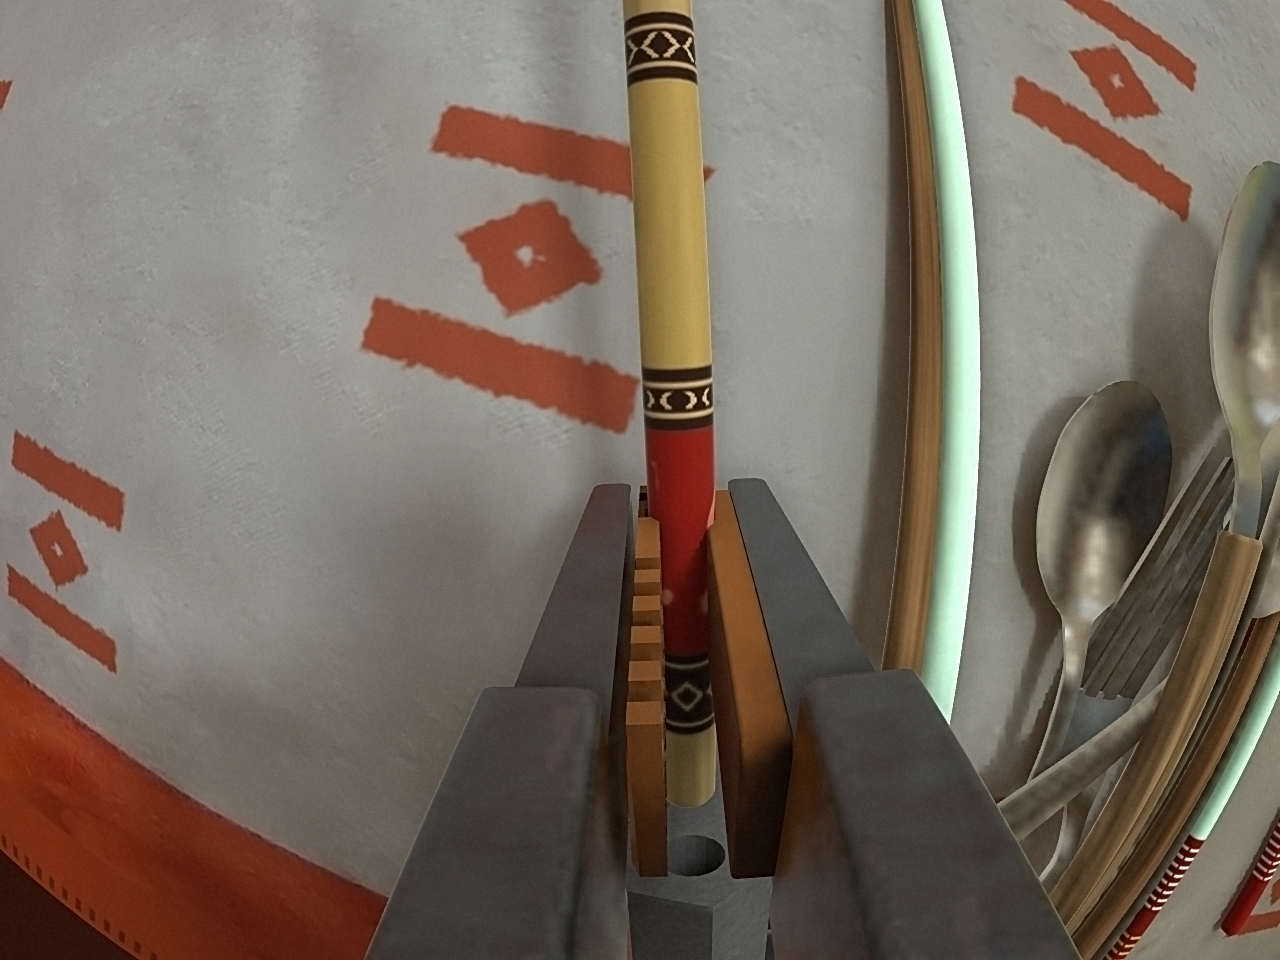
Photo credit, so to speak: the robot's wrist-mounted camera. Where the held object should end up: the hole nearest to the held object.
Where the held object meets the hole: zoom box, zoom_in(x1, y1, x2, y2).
zoom_in(550, 600, 890, 940)
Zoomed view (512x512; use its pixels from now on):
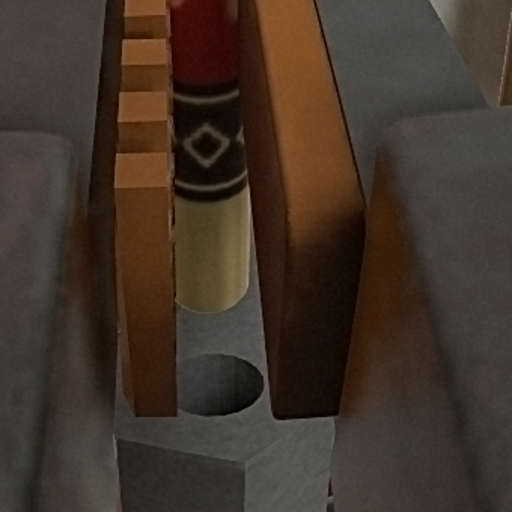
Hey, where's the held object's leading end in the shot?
(208,290)
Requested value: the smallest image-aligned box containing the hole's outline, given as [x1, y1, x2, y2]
[162, 354, 263, 416]
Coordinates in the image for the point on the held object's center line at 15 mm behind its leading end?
(205,149)
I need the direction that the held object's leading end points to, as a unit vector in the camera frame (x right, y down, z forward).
[0.05, 0.95, 0.30]
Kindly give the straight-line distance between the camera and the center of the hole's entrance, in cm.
8.5 cm
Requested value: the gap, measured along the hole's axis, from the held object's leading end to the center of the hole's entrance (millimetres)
7.8
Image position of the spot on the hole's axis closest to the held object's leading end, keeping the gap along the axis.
(212,312)
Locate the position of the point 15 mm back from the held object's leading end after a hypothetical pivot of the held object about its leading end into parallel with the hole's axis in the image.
(204,130)
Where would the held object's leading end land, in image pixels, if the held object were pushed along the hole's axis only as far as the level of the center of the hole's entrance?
(209,361)
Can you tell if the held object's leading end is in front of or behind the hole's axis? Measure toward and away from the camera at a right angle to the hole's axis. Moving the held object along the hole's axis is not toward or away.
behind
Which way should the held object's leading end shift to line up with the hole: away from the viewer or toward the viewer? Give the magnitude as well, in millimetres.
3.2 mm toward
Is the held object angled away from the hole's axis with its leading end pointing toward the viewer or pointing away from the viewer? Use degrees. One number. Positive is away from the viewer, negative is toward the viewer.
11
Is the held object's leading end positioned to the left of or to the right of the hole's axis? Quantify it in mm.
0.3 mm left
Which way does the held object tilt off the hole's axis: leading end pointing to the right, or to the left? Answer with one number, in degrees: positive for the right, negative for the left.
0
